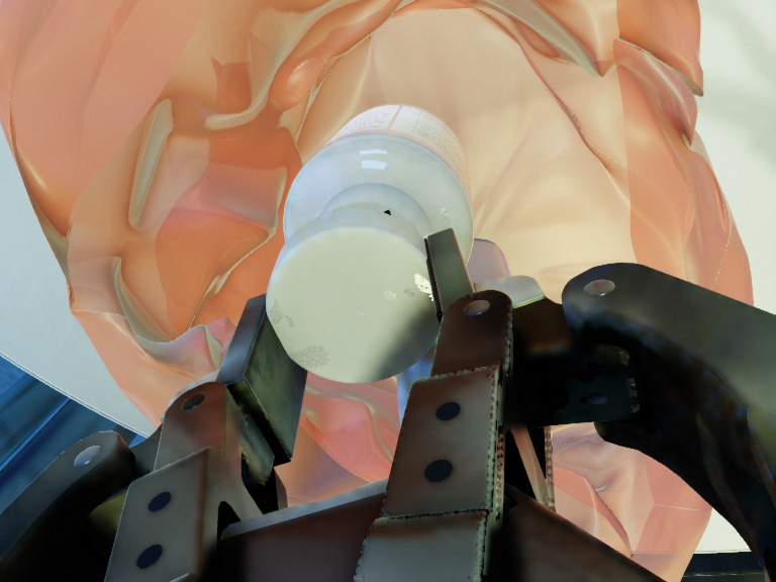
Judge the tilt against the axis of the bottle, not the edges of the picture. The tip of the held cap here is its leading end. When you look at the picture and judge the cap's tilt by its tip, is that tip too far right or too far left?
The tip is too far left.
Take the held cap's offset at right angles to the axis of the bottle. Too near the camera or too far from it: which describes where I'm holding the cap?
Too far from it.
